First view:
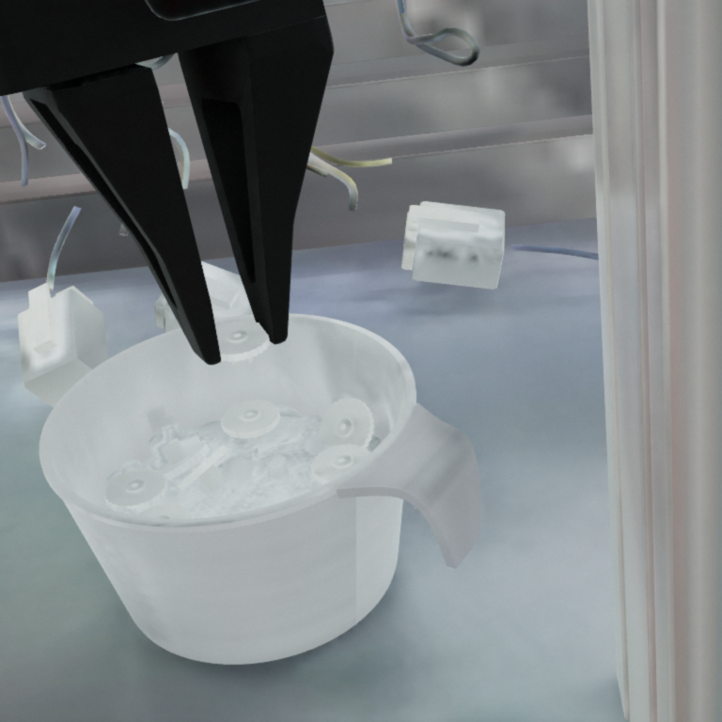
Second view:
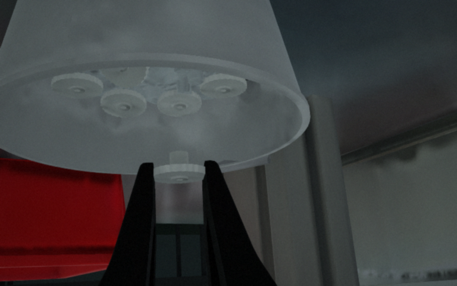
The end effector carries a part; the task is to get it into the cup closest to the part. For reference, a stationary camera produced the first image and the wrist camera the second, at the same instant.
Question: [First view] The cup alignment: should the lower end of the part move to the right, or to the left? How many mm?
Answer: Left, 6 mm
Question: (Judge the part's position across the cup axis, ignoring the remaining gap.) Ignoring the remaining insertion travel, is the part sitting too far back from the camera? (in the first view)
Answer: Yes.
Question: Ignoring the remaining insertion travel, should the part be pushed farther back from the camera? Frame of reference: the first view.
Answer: No.
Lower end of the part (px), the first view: (242, 361)
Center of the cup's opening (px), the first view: (227, 406)
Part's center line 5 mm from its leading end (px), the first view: (239, 344)
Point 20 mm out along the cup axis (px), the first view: (212, 336)
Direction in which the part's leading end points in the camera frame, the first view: [0.12, 0.84, 0.53]
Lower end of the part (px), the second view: (178, 153)
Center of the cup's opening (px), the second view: (152, 136)
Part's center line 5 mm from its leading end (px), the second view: (179, 170)
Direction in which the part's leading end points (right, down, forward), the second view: [-0.06, -0.96, 0.28]
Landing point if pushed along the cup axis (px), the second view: (178, 128)
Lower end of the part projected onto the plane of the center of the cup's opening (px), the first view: (247, 386)
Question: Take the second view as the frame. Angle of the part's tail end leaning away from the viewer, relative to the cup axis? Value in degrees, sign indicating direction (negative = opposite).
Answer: 1.2
